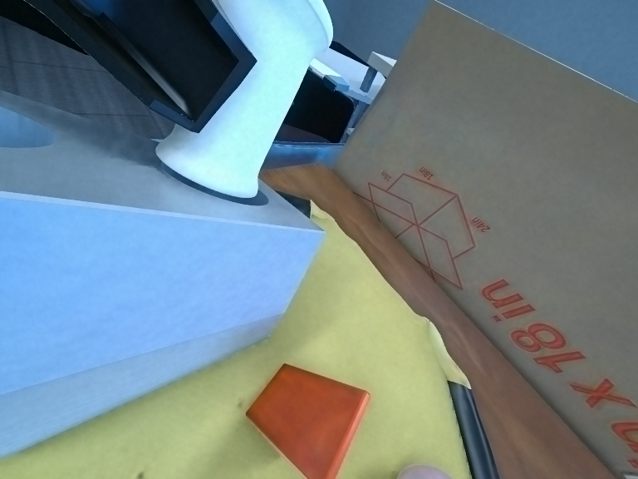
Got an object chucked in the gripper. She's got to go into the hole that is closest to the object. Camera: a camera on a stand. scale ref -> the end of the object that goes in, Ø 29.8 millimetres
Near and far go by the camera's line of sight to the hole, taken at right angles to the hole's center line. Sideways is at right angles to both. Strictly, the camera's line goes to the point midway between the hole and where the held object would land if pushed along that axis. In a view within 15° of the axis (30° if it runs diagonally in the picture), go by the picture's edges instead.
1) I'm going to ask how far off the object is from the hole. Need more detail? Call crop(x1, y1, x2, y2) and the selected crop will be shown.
crop(40, 0, 350, 310)
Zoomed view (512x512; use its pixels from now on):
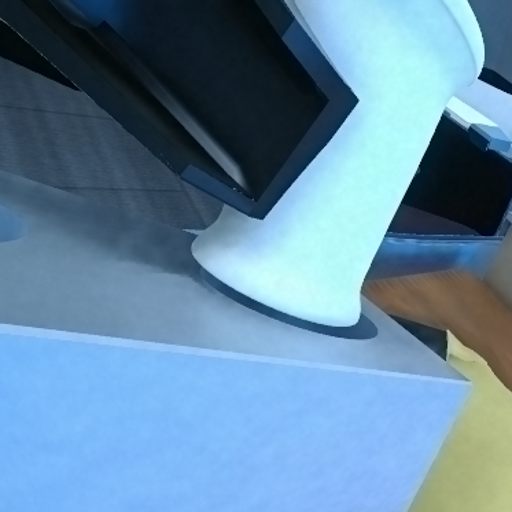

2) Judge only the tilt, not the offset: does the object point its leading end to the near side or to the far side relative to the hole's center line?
Far side

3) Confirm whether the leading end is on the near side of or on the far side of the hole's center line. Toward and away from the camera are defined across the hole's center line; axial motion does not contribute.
Near side

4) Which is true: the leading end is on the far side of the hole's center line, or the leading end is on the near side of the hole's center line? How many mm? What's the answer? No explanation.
Near side, 1.7 mm

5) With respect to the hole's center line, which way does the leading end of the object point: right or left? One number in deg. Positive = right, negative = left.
-4

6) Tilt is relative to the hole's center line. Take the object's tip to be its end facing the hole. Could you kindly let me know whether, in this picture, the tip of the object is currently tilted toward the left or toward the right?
The tip is tilted toward the left.

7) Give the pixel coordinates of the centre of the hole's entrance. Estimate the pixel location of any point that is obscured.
(300, 301)

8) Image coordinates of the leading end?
(285, 285)

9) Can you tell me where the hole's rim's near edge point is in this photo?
(294, 326)

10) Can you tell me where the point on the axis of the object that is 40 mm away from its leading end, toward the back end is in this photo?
(374, 59)

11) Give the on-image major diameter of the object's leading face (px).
182 px

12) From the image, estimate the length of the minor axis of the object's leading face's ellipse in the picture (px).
45 px

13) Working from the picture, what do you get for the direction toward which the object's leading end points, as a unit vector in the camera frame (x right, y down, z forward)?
[-0.52, 0.79, 0.32]

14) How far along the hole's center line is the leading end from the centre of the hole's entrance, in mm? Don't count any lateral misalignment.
2.4 mm

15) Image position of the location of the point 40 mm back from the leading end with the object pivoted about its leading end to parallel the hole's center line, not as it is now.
(354, 49)

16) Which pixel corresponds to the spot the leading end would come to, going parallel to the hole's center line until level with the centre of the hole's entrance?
(281, 296)

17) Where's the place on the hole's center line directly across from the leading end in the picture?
(303, 290)
